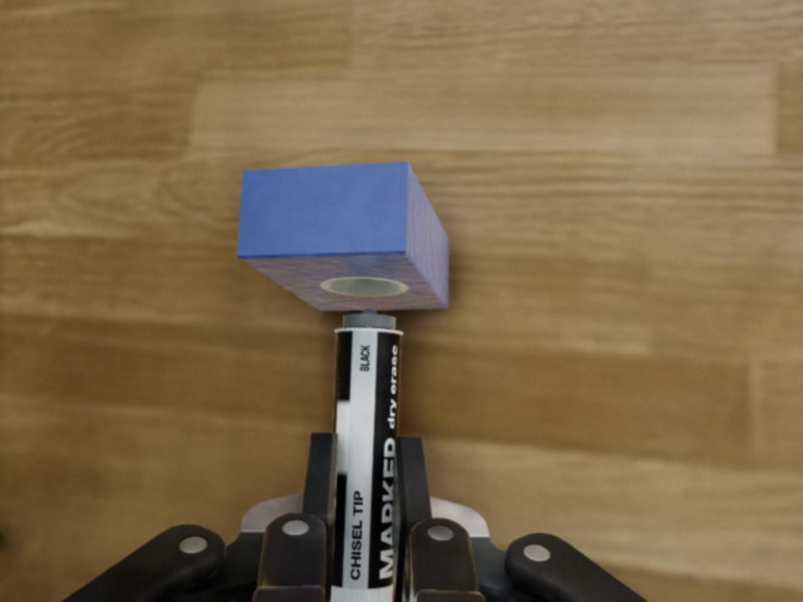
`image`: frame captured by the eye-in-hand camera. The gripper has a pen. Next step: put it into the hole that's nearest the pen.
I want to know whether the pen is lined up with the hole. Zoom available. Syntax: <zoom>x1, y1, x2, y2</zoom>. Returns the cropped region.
<zoom>190, 260, 520, 590</zoom>
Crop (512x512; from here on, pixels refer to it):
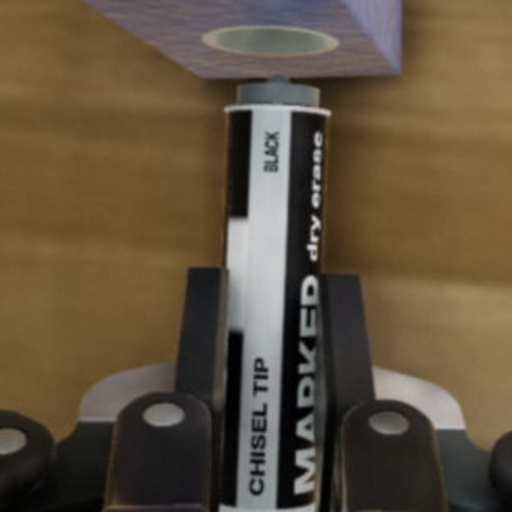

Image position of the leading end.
[279, 73]

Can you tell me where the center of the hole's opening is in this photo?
[270, 41]

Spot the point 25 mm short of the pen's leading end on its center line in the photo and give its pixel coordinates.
[273, 222]

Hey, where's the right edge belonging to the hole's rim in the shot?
[328, 43]

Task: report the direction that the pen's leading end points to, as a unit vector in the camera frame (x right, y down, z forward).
[0.03, -0.99, 0.14]

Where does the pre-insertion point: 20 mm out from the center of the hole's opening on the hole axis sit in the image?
[266, 162]

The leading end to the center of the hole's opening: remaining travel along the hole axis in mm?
4.0 mm

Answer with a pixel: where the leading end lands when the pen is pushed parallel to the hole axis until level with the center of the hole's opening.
[279, 50]

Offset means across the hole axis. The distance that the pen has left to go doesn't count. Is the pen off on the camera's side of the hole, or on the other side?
the other side

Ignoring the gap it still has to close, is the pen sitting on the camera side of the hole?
No

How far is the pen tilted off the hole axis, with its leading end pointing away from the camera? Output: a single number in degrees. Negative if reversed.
-4

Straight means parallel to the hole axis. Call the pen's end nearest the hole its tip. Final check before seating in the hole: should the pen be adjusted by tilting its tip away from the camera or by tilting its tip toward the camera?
It should be adjusted by tilting its tip 4° away from the camera.
